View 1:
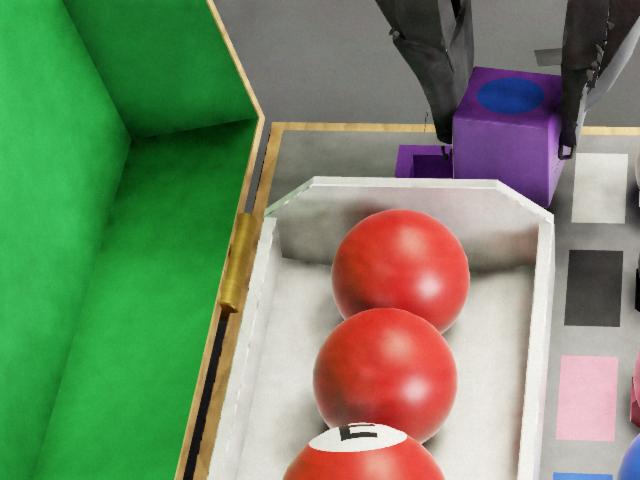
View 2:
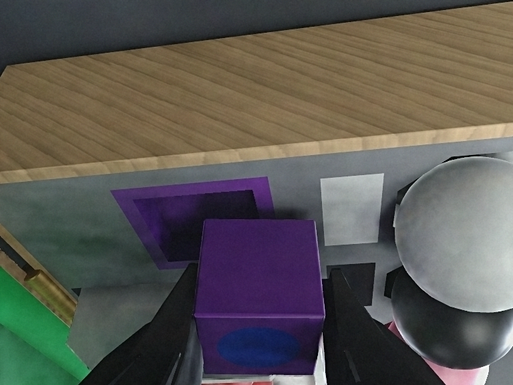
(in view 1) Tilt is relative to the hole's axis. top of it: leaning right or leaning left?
right
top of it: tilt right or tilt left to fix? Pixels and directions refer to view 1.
left
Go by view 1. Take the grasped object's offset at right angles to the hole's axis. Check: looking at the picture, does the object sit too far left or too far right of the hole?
Too far right
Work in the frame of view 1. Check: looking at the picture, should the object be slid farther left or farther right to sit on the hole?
Farther left
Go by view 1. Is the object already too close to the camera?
Yes
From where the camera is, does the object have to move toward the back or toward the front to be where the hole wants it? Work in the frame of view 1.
back
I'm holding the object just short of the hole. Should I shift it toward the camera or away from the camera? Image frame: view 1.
I should shift it away from the camera.
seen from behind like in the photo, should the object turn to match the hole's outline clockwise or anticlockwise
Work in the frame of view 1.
anticlockwise
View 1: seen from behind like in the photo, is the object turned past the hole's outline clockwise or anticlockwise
clockwise
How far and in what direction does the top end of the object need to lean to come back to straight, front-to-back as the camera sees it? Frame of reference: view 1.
6° toward the camera
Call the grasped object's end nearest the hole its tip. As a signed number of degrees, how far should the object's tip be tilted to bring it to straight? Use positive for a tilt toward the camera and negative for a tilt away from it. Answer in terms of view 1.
-6°
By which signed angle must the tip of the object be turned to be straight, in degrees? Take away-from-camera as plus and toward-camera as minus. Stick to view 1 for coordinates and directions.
+6°
